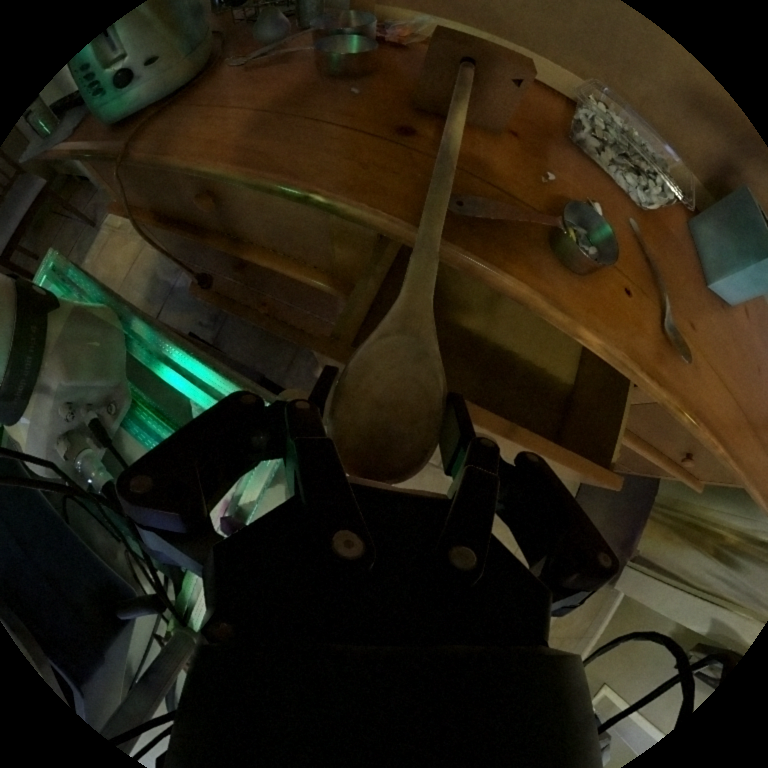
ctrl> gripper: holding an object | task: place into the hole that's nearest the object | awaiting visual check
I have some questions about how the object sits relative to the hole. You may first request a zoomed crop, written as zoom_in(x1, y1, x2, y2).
zoom_in(420, 20, 520, 120)
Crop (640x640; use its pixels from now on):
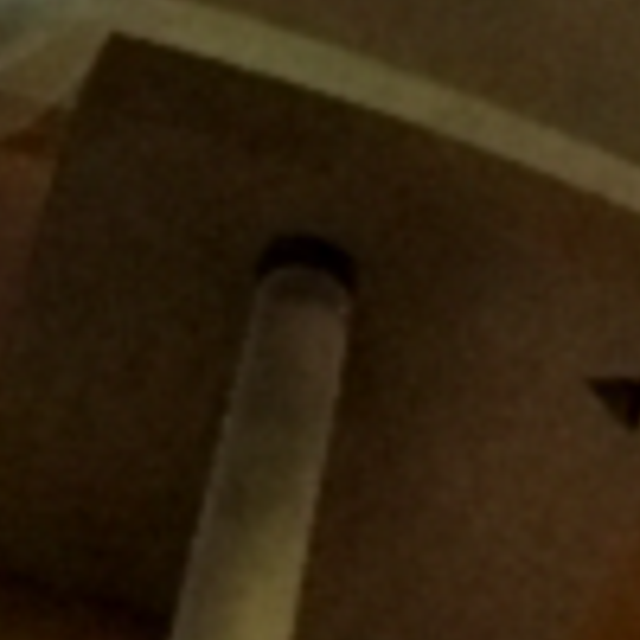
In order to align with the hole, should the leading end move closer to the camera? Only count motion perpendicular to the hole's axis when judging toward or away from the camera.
no
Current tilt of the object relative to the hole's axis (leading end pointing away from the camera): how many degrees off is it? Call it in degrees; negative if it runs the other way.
-8
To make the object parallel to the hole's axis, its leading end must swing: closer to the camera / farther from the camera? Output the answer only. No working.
farther
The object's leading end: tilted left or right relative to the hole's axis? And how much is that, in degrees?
right, 1 deg
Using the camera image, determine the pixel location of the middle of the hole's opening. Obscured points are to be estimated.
[306, 274]
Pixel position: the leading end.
[305, 291]
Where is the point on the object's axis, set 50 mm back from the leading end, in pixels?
[266, 477]
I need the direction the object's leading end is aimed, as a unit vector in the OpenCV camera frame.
[0.23, -0.97, 0.00]
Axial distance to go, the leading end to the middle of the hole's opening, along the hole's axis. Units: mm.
Can't tell exactly from this far: roughly 7 to 40 mm. A closer look would settle it.
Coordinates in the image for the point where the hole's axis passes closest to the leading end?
[302, 309]
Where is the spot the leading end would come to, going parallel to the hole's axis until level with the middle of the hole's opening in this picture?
[310, 257]
